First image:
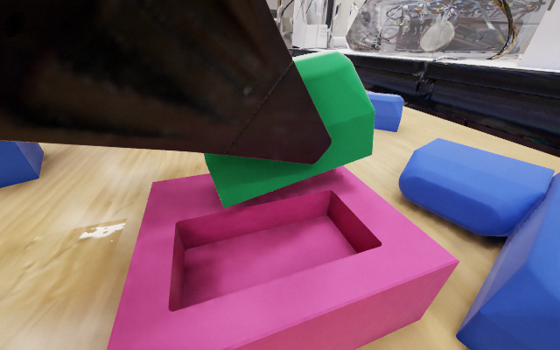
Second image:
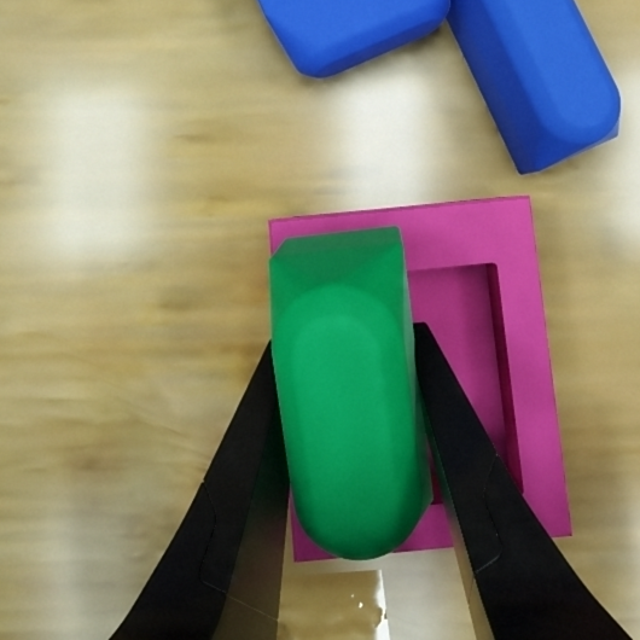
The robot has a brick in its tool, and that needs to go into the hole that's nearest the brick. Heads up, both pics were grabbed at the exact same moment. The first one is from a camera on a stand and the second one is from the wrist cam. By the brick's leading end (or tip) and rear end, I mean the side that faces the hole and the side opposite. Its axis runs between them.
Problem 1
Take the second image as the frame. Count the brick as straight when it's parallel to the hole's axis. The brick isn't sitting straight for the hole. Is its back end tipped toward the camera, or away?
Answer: Away

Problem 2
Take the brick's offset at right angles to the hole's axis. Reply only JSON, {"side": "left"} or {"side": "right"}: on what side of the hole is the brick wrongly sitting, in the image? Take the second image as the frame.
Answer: {"side": "left"}

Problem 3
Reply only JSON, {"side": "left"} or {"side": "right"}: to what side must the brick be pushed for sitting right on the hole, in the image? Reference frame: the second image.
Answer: {"side": "right"}

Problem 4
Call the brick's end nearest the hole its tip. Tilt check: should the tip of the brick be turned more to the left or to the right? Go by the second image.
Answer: left

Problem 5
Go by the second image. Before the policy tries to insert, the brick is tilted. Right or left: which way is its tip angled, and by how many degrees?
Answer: Right, 3.9 degrees

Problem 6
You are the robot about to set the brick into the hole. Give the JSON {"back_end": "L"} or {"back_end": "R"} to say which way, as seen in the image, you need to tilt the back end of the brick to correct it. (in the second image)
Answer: {"back_end": "R"}

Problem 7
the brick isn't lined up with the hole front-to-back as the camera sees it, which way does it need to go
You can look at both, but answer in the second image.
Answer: back, away from the camera

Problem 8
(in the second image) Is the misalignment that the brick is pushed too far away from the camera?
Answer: No

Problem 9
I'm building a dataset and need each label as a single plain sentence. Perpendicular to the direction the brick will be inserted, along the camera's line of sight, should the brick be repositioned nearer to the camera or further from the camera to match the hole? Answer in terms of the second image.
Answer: It should be repositioned further from the camera.
